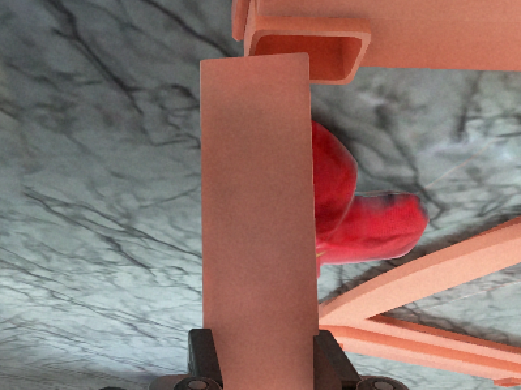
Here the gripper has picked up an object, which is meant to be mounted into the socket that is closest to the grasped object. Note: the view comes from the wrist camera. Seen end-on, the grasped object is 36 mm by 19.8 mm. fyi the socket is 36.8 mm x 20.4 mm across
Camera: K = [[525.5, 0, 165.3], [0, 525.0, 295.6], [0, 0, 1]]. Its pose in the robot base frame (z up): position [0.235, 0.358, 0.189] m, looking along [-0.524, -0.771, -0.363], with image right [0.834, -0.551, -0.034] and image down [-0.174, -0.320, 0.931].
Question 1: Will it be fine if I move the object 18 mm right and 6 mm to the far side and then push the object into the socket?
Not yet. Swing the object's back end 15° to the near side, pivoting on its leading end. Roll it 7° clockwise, as seen from its back end. Then make that move, and slide it straight in.
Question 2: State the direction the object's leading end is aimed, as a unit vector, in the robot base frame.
[0.11, 0.23, -0.97]
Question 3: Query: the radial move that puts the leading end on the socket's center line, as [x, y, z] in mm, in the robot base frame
[15.0, -12.2, 0.0]
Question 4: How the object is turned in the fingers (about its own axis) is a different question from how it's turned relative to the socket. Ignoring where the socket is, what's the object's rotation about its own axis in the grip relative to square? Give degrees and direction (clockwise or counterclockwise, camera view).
8° counterclockwise
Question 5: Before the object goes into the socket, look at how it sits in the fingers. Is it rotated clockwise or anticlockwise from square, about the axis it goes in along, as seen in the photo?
It's rotated anticlockwise from square.
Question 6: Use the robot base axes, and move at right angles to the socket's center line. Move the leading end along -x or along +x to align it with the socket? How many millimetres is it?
+x, 15 mm
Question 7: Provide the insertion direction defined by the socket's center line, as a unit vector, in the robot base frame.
[0.00, 0.00, -1.00]
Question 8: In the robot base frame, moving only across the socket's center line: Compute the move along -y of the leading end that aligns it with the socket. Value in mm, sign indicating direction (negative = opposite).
12
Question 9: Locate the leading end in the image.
(252, 72)
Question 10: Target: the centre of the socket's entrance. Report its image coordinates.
(304, 58)
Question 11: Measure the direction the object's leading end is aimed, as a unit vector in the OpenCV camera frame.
[0.00, -0.99, 0.12]
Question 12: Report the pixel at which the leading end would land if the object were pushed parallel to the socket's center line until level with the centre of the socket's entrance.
(251, 53)
